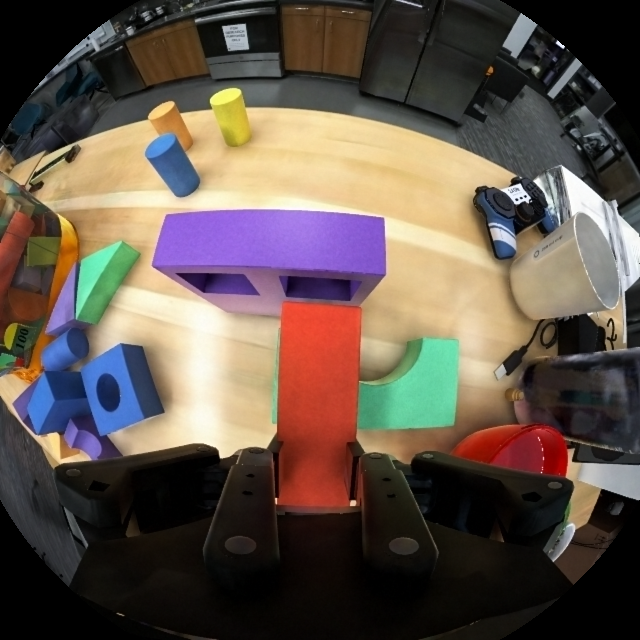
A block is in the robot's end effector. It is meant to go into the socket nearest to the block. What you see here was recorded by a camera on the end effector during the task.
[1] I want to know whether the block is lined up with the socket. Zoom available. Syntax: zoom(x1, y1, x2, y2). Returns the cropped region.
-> zoom(160, 230, 480, 550)
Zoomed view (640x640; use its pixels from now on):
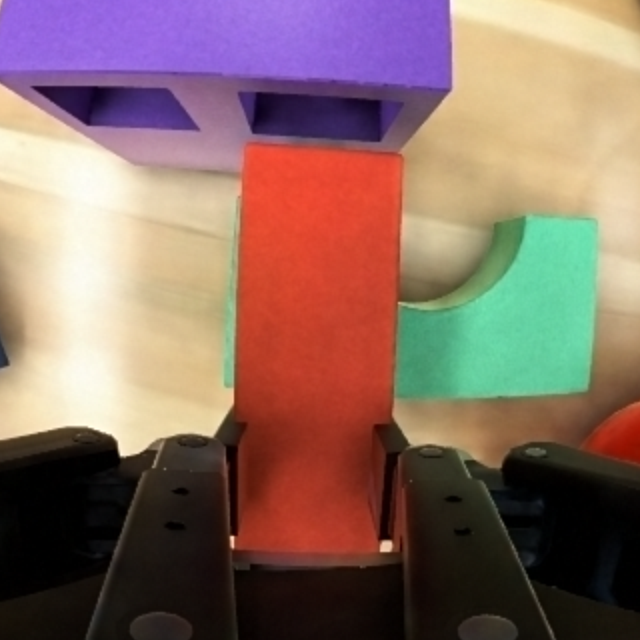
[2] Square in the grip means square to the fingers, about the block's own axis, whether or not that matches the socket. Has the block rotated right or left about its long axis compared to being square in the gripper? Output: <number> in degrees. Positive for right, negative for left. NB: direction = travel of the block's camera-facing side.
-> 6.3
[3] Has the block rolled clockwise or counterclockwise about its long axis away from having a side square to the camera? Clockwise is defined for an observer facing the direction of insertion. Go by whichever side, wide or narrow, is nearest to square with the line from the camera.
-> clockwise
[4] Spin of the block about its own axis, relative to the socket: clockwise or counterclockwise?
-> clockwise
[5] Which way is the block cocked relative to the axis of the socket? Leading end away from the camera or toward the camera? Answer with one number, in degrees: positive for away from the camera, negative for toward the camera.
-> -1.2
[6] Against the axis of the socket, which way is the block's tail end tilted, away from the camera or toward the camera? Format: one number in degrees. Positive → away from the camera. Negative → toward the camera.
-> 1.2
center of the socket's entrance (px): [318, 119]
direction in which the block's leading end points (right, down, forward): [0.05, -0.99, 0.14]
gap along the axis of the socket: 11.8 mm
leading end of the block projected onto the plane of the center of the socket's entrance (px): [318, 116]
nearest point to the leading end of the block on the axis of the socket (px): [315, 162]
